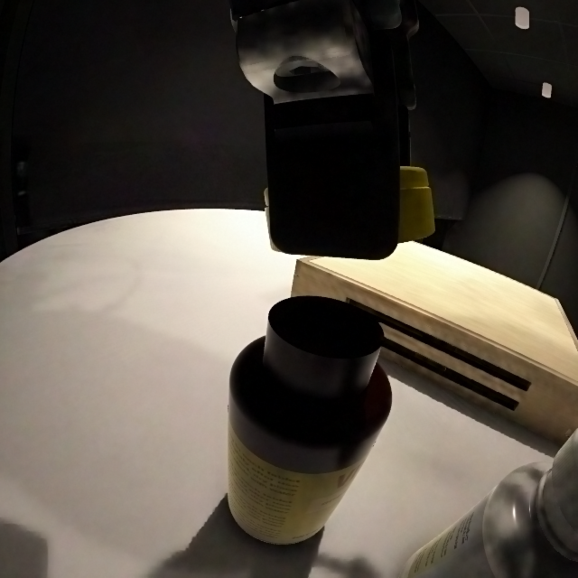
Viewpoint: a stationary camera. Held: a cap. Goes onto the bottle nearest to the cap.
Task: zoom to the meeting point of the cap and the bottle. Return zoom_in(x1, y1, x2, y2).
zoom_in(190, 140, 460, 410)
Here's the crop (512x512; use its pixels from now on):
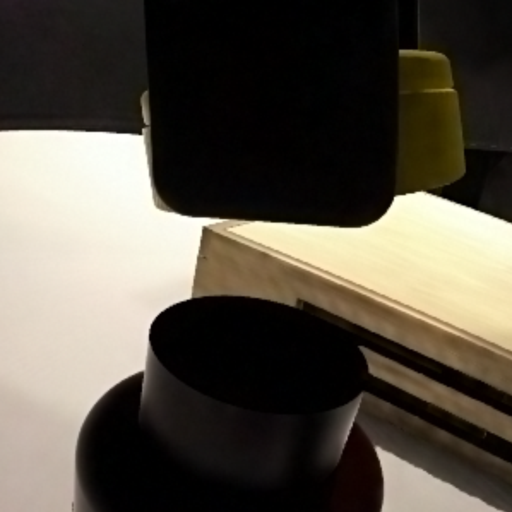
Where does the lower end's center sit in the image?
(309, 183)
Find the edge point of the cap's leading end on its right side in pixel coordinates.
(461, 169)
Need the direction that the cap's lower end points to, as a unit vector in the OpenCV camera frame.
[0.15, 0.95, 0.27]
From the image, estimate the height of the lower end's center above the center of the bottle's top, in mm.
24 mm
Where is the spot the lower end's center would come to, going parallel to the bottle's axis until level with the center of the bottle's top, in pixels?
(272, 345)
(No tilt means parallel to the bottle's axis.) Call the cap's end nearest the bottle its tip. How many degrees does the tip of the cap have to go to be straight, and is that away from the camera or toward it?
4.7°, away from the camera
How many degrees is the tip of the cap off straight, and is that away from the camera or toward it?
4.7°, toward the camera
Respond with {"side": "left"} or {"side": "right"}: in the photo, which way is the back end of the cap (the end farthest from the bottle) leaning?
{"side": "left"}
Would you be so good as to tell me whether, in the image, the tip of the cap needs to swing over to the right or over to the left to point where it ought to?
It needs to swing 18.5° over to the left.
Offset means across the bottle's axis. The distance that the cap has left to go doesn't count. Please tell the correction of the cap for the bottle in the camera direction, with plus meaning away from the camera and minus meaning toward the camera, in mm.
-1 mm
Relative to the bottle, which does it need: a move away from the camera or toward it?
toward
